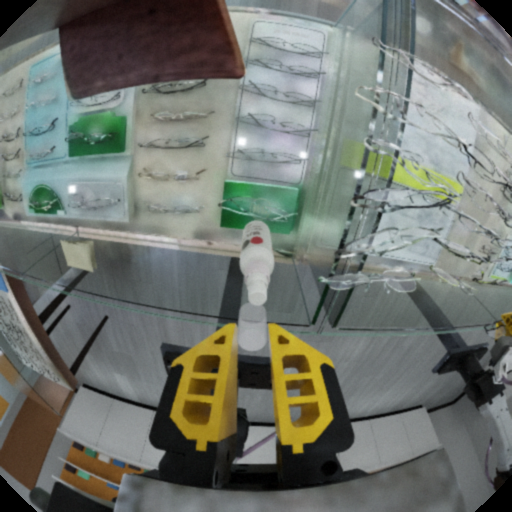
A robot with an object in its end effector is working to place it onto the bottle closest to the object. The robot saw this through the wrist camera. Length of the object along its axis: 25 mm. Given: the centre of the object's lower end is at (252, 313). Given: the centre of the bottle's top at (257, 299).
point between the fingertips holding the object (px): (251, 326)
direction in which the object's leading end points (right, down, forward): [0.01, -0.38, 0.92]
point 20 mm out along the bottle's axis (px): (257, 320)
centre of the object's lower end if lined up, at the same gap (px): (257, 315)
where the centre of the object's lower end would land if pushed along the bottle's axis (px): (253, 297)
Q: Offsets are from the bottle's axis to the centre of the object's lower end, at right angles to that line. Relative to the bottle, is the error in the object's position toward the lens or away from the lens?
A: Toward the lens
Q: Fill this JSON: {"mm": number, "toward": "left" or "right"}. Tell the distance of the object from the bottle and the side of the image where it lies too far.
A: {"mm": 2.7, "toward": "left"}
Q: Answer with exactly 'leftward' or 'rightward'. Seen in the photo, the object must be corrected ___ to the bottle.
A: rightward
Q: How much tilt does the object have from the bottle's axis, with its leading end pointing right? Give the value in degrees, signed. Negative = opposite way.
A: 0
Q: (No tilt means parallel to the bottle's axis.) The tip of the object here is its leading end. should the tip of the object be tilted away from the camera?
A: no
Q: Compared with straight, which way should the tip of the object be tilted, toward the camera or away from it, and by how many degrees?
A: Toward the camera, 6°
